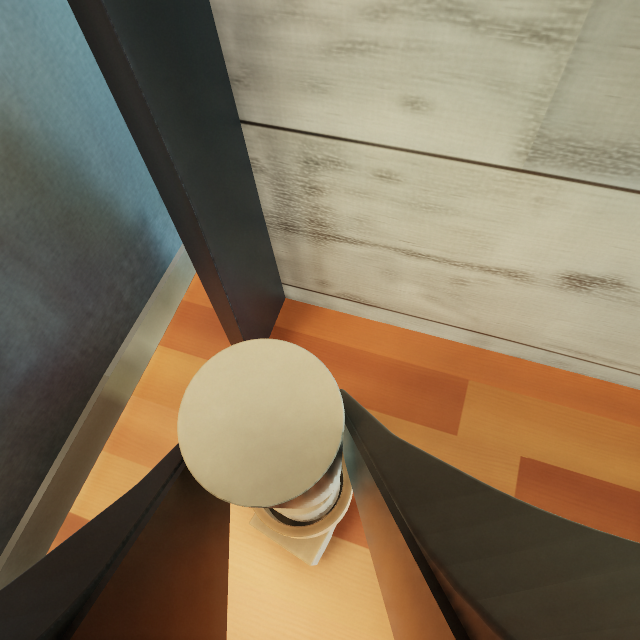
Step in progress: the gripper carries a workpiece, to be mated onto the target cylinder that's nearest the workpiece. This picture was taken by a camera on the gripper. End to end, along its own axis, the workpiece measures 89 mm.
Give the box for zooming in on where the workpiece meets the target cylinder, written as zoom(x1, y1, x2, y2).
zoom(190, 290, 510, 610)
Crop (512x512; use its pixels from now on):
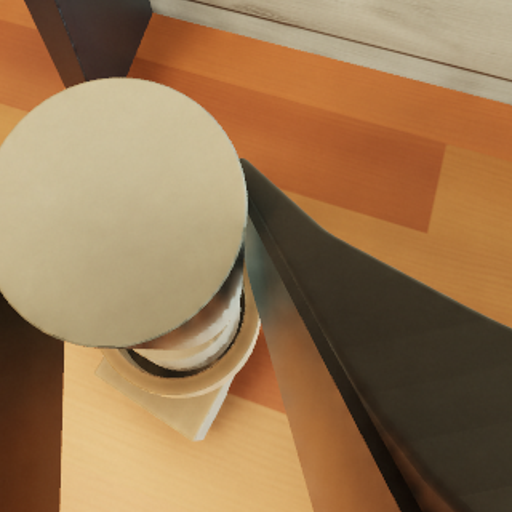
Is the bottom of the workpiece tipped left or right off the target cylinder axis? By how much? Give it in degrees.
Left, 2°
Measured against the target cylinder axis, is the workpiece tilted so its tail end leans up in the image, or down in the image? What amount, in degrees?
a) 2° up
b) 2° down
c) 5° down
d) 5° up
c
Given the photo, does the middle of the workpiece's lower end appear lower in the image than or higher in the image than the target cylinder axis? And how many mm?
Higher, 2 mm
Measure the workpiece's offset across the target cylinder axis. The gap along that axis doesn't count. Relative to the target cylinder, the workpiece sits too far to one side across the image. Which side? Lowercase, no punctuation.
right
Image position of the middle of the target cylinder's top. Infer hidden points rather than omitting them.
(170,290)
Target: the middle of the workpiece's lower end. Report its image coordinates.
(175,278)
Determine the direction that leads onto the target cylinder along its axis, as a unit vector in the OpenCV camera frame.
[0.07, 0.45, 0.89]
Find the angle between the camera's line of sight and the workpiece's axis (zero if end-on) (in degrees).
7°
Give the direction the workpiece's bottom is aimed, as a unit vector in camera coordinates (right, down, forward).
[0.04, 0.37, 0.93]
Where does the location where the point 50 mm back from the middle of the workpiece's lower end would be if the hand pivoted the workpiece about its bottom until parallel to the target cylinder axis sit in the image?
(141,222)
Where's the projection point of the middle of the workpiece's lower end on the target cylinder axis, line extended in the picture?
(168,287)
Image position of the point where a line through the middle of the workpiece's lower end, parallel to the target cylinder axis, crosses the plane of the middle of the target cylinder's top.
(177,281)
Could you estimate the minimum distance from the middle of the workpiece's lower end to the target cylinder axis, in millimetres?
2 mm
